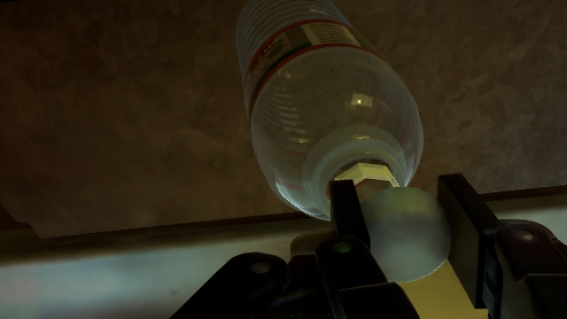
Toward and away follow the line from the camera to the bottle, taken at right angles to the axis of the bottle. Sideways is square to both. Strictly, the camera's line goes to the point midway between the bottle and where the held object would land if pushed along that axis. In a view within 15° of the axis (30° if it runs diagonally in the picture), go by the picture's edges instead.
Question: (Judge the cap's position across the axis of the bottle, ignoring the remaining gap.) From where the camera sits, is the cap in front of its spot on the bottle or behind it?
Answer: behind

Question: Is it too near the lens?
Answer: No

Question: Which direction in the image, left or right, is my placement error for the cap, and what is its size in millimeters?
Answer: Right, 5 mm

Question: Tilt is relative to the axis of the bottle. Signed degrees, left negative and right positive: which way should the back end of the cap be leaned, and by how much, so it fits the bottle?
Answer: +7°
